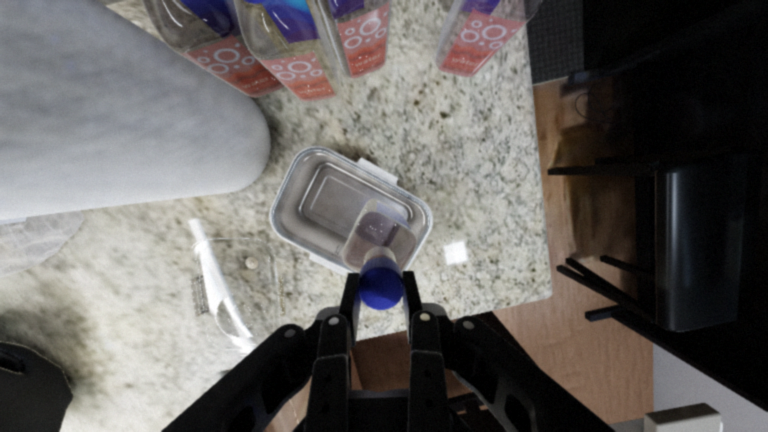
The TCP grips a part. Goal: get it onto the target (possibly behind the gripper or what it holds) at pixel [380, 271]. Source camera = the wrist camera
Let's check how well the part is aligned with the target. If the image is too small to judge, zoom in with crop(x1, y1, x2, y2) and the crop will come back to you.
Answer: crop(340, 230, 440, 330)
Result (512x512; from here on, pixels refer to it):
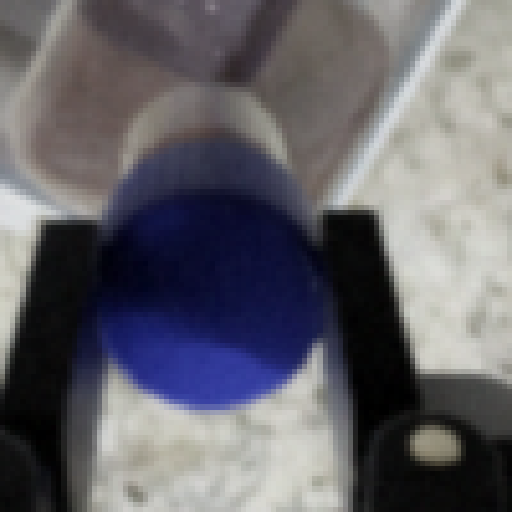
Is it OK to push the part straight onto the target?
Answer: Not yet. Move the part 0.0021 m to the near side. Then push it straight on.
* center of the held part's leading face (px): (209, 246)
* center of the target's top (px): (206, 211)
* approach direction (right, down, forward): [-0.03, -0.18, 0.98]
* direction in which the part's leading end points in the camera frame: [-0.02, -0.18, 0.98]
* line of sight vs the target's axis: 23.9°
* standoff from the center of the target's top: 0.0066 m
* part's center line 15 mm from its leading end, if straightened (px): (211, 299)
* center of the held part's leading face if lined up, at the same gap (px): (207, 231)
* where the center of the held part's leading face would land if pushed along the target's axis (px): (208, 225)
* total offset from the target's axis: 0.0021 m
